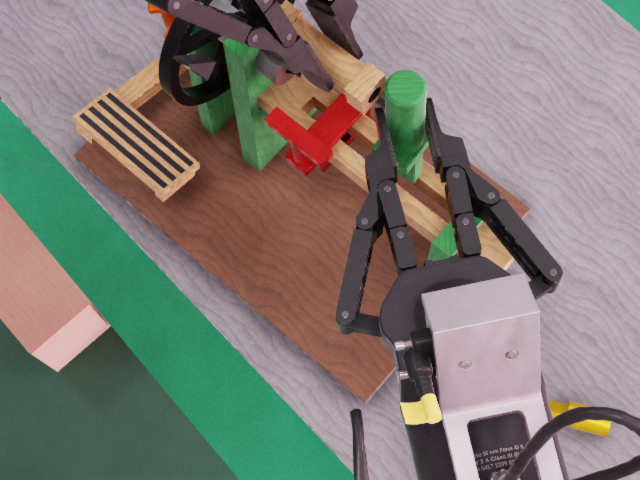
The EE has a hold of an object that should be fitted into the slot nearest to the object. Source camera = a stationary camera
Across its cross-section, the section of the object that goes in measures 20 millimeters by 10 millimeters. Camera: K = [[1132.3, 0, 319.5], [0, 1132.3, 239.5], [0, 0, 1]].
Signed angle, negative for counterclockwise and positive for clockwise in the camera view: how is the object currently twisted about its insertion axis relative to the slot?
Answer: -5.9°
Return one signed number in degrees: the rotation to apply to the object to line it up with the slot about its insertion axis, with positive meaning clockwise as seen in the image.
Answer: 5.9
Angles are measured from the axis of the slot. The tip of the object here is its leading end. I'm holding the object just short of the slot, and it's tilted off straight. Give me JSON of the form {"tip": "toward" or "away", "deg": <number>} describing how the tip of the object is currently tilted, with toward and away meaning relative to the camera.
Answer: {"tip": "toward", "deg": 4.1}
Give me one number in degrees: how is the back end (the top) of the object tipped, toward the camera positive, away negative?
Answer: -4.1°
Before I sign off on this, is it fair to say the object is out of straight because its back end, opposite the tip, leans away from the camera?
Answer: Yes
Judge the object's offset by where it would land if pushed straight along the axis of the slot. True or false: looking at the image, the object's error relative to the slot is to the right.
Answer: True
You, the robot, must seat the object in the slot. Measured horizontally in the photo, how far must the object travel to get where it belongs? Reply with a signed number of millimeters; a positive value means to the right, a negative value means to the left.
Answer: -2.6 mm
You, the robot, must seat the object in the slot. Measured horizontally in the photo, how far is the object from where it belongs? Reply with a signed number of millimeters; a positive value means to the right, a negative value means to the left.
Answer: +2.6 mm
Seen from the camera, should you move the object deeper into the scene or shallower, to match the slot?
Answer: Shallower
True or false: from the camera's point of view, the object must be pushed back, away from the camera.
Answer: False
